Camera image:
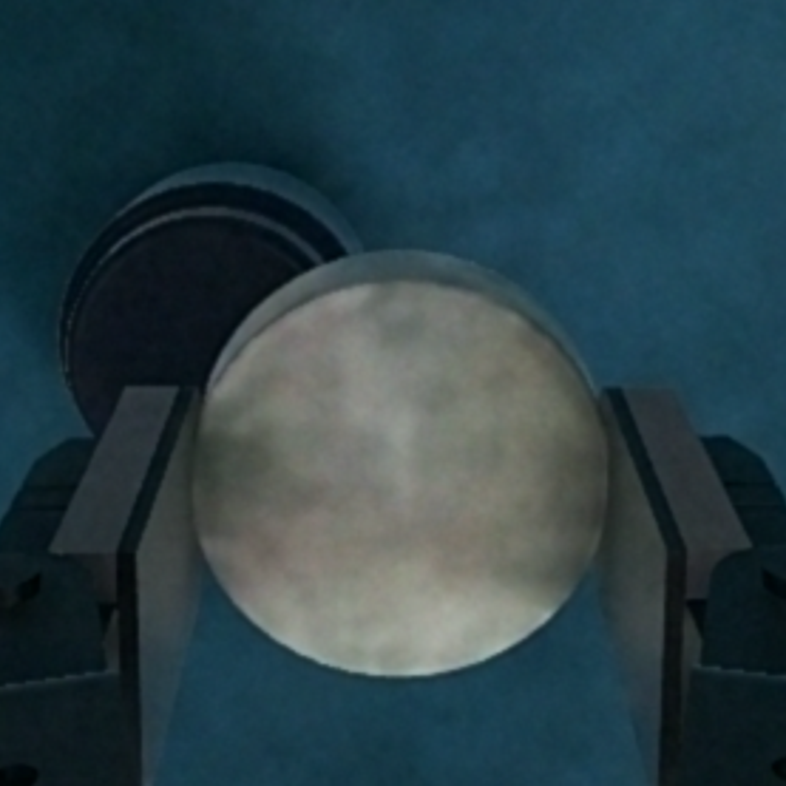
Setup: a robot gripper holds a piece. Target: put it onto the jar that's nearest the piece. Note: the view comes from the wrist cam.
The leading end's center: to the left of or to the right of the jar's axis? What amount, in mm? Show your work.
Leading end at [400, 440], jar at [206, 359]
Gap along the axis ≈ 34.6 mm
Pushed straight on, it lands at [397, 355]
Its miss has a component of 191.1 px right
Scale that way ≈ 8.25 px/mm
Offset = 191.1 / 8.25 = 23.2 mm
So: right, 23.2 mm
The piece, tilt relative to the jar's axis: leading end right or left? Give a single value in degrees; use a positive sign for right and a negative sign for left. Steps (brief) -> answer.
Leading end at [400, 440]
10 mm back along its center line: [401, 483]
If it were straight, that would be at [402, 472]
The difference has a component of 1.1 px left
At about 10.66 px/mm, that's 1.1 / 10.66 = 0.1 mm
Its tail end leans asin(0.1 / 10) = 1° that way, so its leading end points right
So: +1
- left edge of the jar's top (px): [63, 360]
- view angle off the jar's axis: 15°
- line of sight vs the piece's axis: 23°
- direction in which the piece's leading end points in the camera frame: [-0.03, -0.18, 0.98]
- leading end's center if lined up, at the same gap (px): [168, 444]
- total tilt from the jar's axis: 7°
